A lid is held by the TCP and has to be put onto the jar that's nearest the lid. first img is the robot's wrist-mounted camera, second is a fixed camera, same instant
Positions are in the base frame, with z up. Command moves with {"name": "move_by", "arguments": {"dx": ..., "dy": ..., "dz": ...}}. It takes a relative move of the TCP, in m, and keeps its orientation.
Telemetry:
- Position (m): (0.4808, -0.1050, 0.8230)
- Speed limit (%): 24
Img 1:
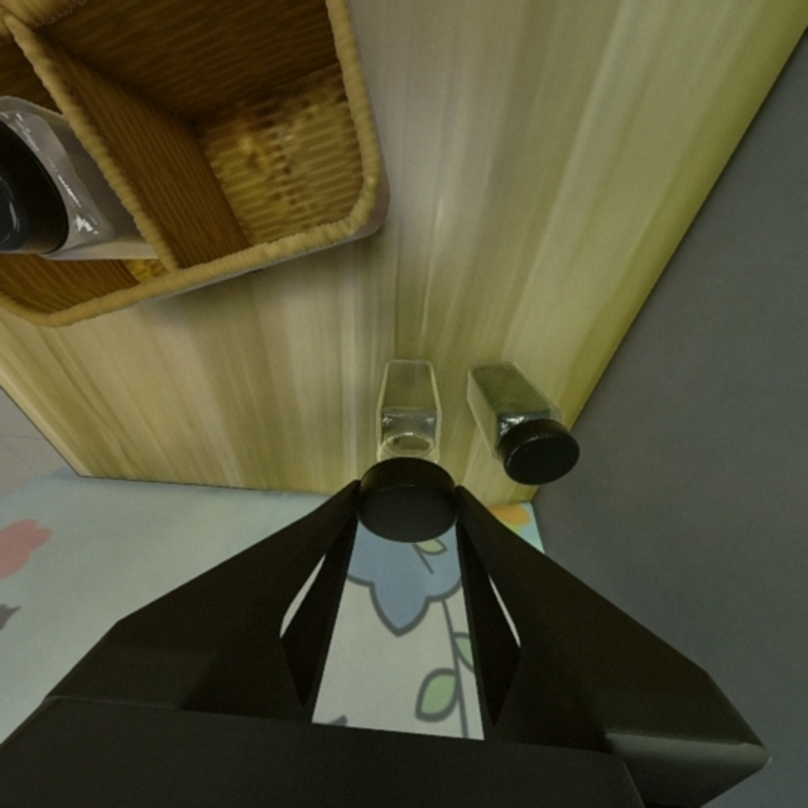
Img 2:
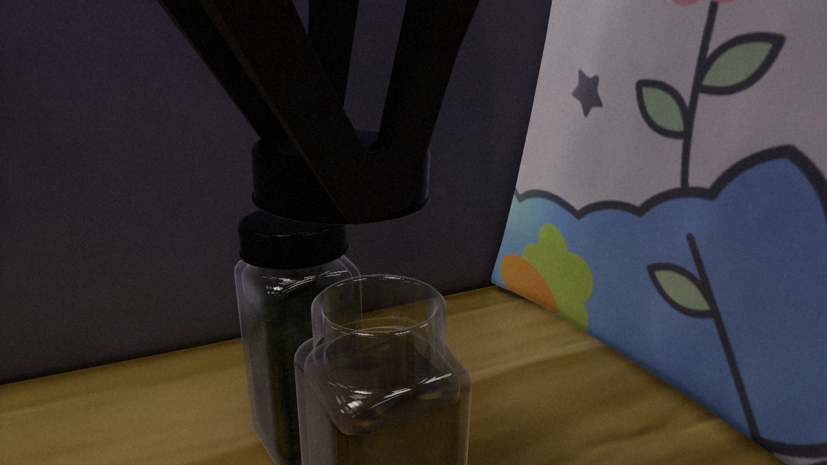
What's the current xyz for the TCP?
(0.4808, -0.1050, 0.8230)
